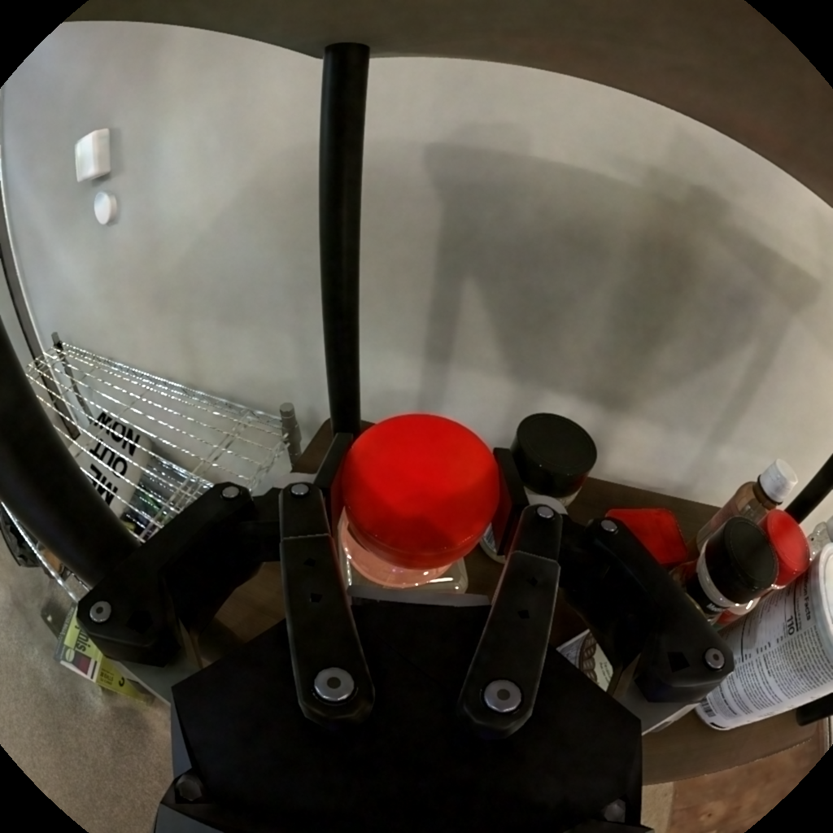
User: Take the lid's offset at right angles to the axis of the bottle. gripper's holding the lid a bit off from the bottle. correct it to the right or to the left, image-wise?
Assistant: to the left

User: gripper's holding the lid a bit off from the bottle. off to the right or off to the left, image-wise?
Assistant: to the right

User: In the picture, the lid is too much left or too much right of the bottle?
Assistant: Too much right

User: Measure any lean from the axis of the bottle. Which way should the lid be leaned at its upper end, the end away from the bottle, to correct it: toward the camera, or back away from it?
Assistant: Back away from it

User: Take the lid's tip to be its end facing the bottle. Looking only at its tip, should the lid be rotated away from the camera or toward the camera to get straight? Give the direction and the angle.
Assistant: Toward the camera, 9°

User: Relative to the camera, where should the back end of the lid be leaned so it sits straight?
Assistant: Away from the camera
